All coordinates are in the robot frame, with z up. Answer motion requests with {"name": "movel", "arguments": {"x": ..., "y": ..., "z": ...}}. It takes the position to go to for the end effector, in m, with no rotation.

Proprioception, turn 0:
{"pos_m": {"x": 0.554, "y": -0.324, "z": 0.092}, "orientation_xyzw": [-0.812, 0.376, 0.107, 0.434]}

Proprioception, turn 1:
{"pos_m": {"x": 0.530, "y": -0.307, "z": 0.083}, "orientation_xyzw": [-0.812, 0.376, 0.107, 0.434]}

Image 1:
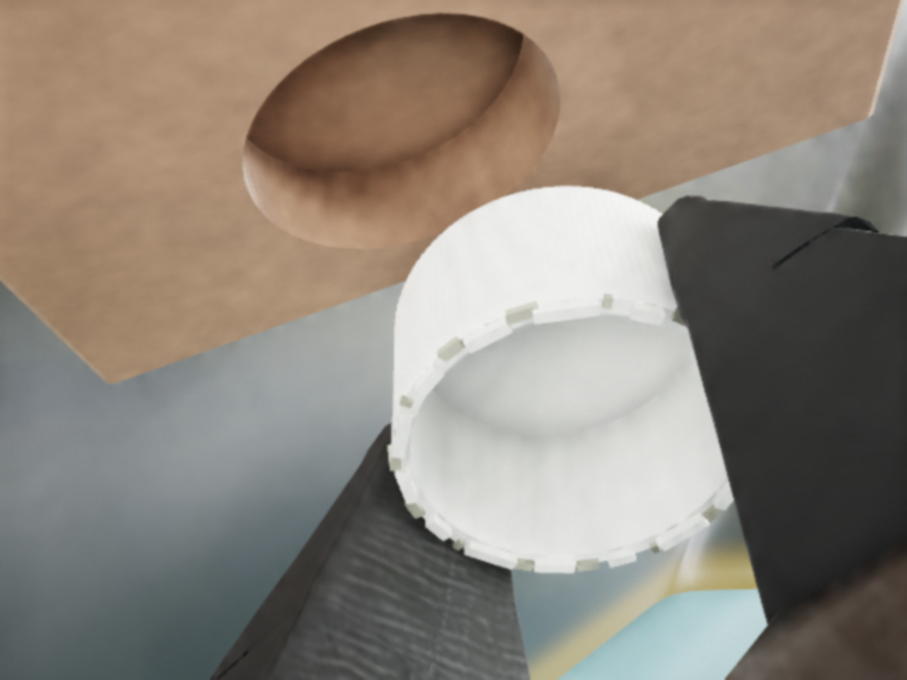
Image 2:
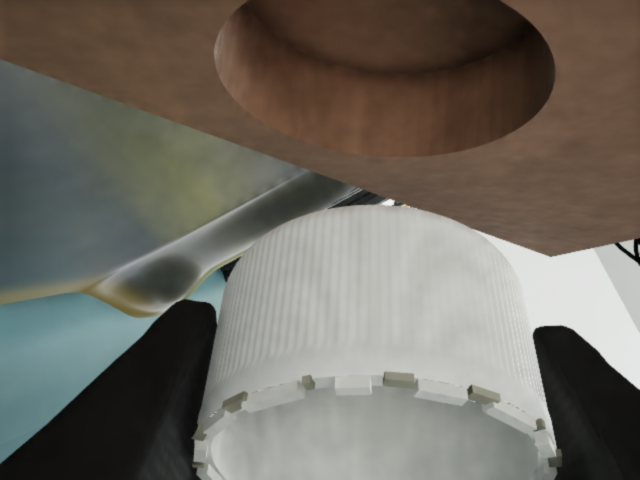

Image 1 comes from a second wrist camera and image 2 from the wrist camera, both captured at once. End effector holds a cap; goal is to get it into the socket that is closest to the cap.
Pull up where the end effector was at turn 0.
{"x": 0.554, "y": -0.324, "z": 0.092}
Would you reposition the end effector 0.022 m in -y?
{"name": "movel", "arguments": {"x": 0.530, "y": -0.329, "z": 0.083}}
